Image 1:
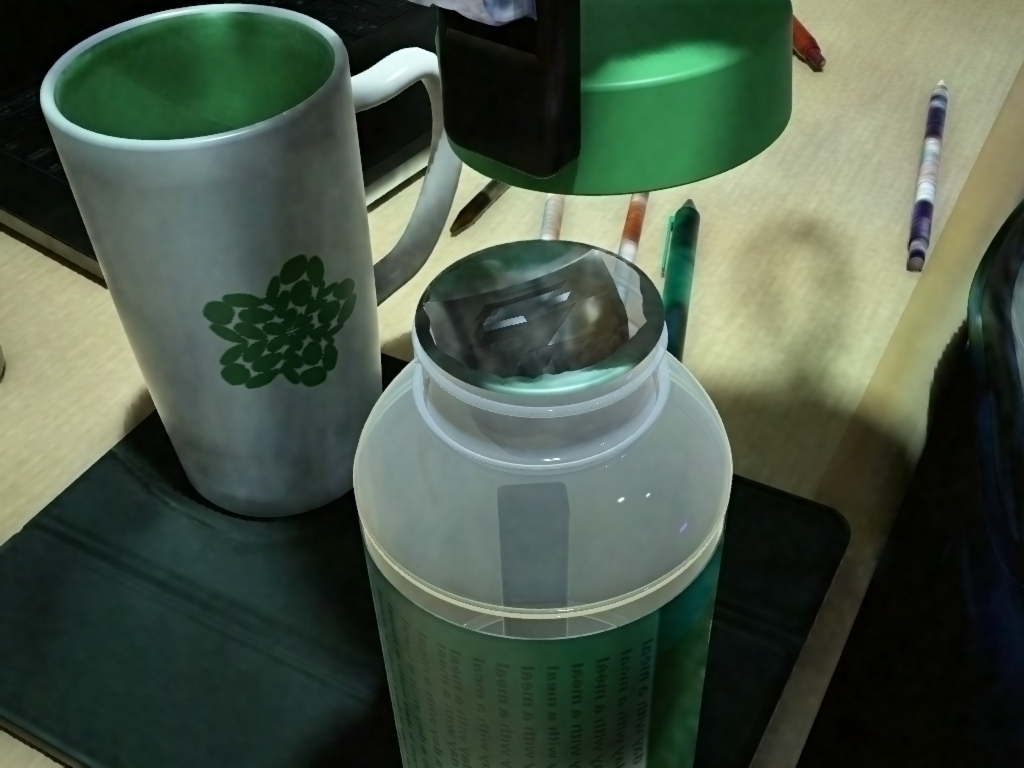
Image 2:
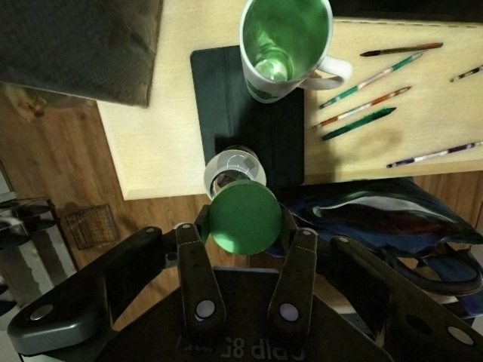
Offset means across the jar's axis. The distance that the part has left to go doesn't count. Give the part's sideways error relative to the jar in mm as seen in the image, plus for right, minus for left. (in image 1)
+14.2 mm
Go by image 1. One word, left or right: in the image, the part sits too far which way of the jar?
right
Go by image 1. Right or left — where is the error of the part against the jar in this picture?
Right
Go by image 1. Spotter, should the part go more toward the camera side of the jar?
Yes
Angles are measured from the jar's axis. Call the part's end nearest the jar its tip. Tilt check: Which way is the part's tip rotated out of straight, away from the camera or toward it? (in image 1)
The tip is rotated 3.6° toward the camera.
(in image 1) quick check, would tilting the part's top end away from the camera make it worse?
yes
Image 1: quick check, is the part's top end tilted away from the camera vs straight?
yes
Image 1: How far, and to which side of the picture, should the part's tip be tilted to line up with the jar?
4.0° to the left
